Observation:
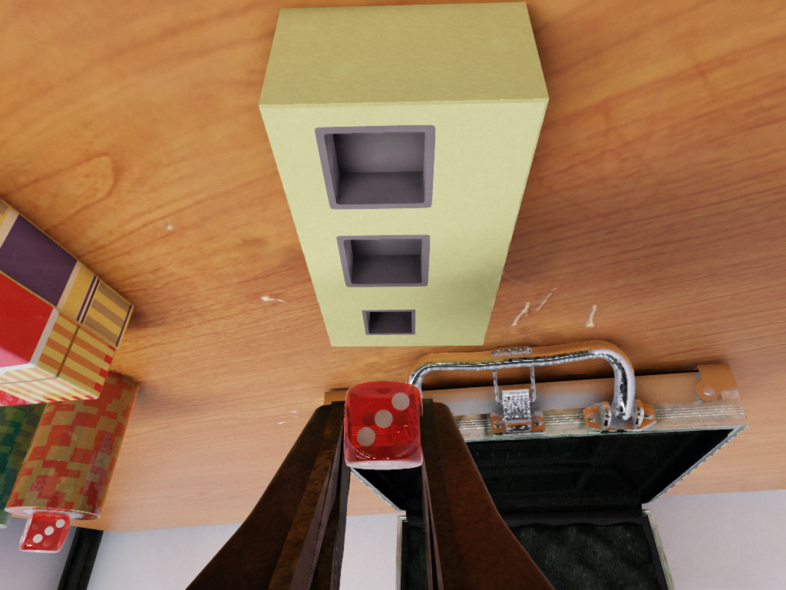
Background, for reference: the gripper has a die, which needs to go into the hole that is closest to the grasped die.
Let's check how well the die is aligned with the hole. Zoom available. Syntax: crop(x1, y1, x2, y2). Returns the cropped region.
crop(190, 160, 550, 520)
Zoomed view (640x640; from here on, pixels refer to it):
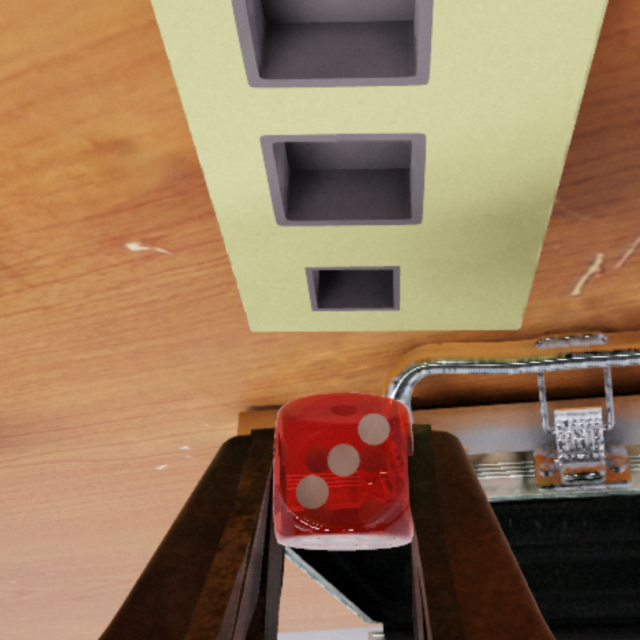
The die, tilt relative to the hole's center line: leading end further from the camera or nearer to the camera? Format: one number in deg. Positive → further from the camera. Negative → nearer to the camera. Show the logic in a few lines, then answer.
Leading end at (344, 408)
10 mm back along its center line: (344, 491)
If it were straight, that would be at (342, 489)
The difference has a component of 2.8 px further from the camera
At about 2.48 px/mm, that's 2.8 / 2.48 = 1.1 mm
Its rear end leans asin(1.1 / 10) = 6° that way, so its leading end points nearer to the camera
So: -6
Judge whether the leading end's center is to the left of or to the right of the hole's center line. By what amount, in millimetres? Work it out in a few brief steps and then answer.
Leading end at (344, 408), hole at (346, 183)
Gap along the axis ≈ 32.8 mm
Pushed straight in, it lands at (348, 191)
Its miss has a component of 2.2 px to the right
Scale that way ≈ 7.05 px/mm
Offset = 2.2 / 7.05 = 0.3 mm
So: Right, 0.3 mm
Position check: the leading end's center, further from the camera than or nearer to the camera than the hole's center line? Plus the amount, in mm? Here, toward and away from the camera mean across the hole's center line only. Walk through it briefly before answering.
Leading end at (344, 408), hole at (346, 183)
Gap along the axis ≈ 32.8 mm
Pushed straight in, it lands at (348, 191)
Its miss has a component of 7.8 px further from the camera
Scale that way ≈ 4.09 px/mm
Offset = 7.8 / 4.09 = 1.9 mm
So: Further, 1.9 mm
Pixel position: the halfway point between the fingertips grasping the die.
(345, 464)
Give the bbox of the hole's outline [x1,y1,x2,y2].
[271, 140, 415, 220]
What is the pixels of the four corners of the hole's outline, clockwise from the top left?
(271, 142), (415, 140), (412, 219), (285, 220)
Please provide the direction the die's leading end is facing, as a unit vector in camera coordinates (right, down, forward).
[-0.01, -0.90, 0.43]
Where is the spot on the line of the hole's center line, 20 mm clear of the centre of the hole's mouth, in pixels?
(343, 309)
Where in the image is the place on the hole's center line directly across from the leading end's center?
(341, 402)
